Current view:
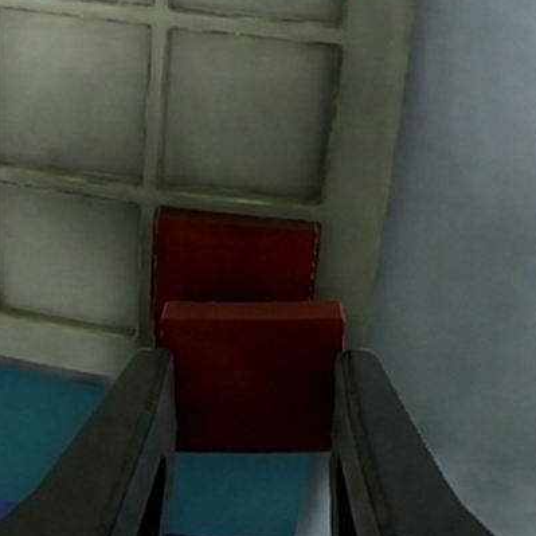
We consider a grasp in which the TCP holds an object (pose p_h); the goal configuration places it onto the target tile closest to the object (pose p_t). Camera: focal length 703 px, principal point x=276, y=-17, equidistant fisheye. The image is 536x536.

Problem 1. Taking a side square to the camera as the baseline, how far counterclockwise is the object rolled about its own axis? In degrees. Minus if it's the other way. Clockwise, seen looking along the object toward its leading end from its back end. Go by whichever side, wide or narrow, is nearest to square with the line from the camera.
2

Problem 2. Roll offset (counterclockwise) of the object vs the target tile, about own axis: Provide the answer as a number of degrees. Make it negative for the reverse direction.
5

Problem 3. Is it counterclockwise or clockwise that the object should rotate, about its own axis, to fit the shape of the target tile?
Clockwise

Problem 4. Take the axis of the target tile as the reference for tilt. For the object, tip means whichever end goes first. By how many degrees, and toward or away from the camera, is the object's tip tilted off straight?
2 degrees, away from the camera.

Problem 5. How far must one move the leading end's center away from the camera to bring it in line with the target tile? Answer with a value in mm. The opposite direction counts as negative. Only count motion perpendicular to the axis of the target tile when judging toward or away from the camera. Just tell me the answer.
-6.7

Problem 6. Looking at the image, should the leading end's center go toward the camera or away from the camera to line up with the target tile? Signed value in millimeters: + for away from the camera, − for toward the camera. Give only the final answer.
-6.7

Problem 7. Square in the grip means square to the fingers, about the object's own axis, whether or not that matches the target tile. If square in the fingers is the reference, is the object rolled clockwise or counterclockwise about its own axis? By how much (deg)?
2° counterclockwise
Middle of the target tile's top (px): x=231, y=294
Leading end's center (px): x=254, y=371
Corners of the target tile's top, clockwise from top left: x=155, y=217, x=318, y=230, x=303, y=361, x=152, y=349
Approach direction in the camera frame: [-0.01, -0.09, 1.00]
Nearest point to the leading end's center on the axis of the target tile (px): x=228, y=333
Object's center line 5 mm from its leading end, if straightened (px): x=253, y=391
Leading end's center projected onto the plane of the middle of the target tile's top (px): x=255, y=330
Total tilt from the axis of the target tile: 2°
